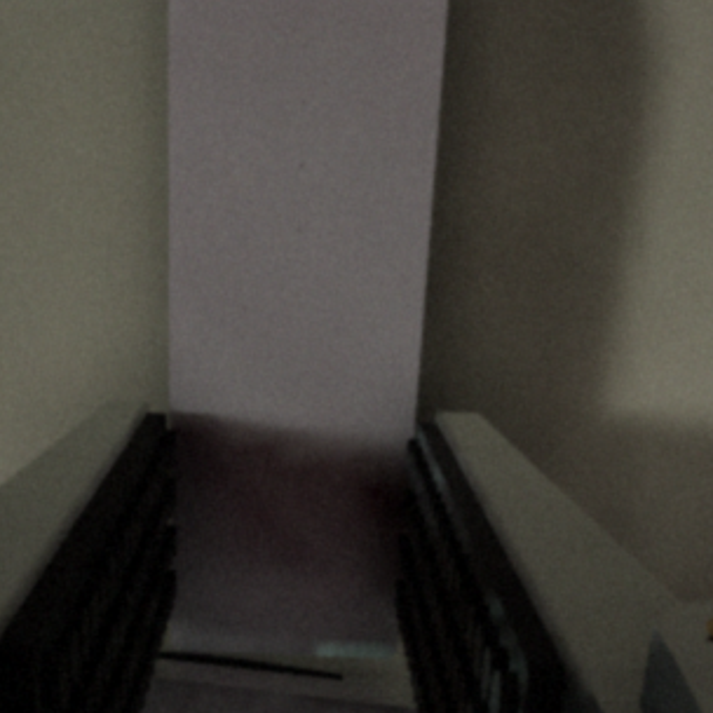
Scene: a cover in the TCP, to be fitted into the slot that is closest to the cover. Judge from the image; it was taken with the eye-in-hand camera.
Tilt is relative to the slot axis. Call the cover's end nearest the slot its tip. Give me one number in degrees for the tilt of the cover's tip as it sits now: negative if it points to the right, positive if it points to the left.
-5°

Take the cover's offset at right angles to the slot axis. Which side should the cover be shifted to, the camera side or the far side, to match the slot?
The camera side, 3.1 mm.

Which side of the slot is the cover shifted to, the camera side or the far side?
The far side, 3.1 mm.

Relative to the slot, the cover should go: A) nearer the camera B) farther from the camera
A

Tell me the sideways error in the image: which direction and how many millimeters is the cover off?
Right, 6.3 mm
